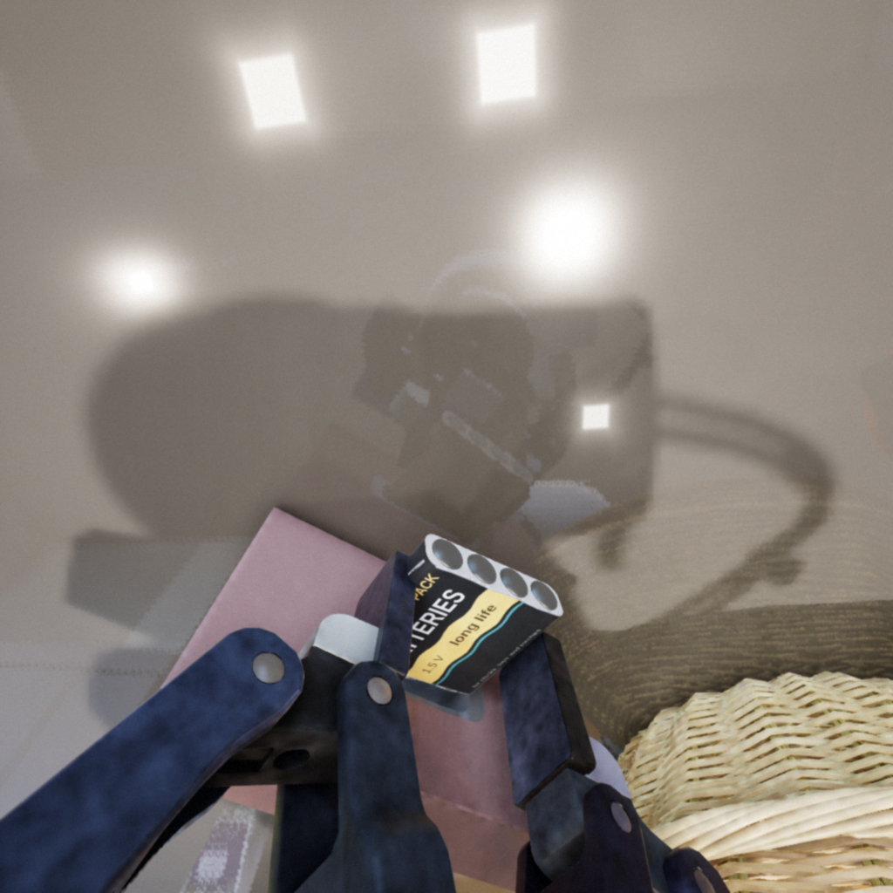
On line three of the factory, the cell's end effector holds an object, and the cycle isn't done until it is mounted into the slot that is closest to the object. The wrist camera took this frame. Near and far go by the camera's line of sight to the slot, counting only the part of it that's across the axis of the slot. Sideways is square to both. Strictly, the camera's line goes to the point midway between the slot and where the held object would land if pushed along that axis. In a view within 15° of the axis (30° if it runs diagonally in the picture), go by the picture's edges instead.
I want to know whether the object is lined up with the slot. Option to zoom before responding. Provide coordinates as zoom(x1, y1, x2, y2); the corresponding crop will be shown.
zoom(310, 490, 610, 790)
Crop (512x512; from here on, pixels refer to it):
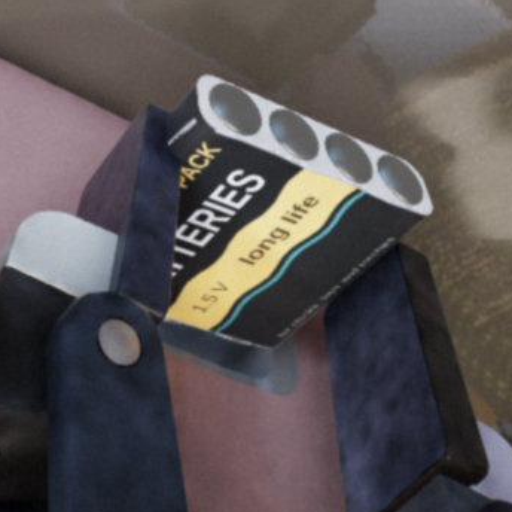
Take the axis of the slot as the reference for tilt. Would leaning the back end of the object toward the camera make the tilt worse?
No
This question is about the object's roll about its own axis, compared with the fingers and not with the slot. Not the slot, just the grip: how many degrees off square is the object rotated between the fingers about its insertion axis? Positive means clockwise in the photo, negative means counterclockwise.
-10°
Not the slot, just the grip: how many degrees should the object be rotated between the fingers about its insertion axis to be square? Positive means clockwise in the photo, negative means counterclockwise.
10°
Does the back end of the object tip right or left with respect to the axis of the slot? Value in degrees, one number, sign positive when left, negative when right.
-1
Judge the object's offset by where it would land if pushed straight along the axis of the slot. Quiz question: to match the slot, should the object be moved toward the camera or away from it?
Toward it
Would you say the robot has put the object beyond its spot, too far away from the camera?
Yes
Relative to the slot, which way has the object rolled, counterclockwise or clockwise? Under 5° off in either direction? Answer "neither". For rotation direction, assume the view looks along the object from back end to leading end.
Counterclockwise
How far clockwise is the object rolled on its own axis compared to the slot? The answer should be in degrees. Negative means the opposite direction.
-8
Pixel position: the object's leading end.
(174, 296)
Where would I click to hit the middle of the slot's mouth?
(163, 307)
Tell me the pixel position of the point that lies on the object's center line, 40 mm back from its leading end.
(312, 156)
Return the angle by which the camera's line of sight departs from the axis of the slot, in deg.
42°
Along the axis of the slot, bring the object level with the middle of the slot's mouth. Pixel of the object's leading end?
(168, 301)
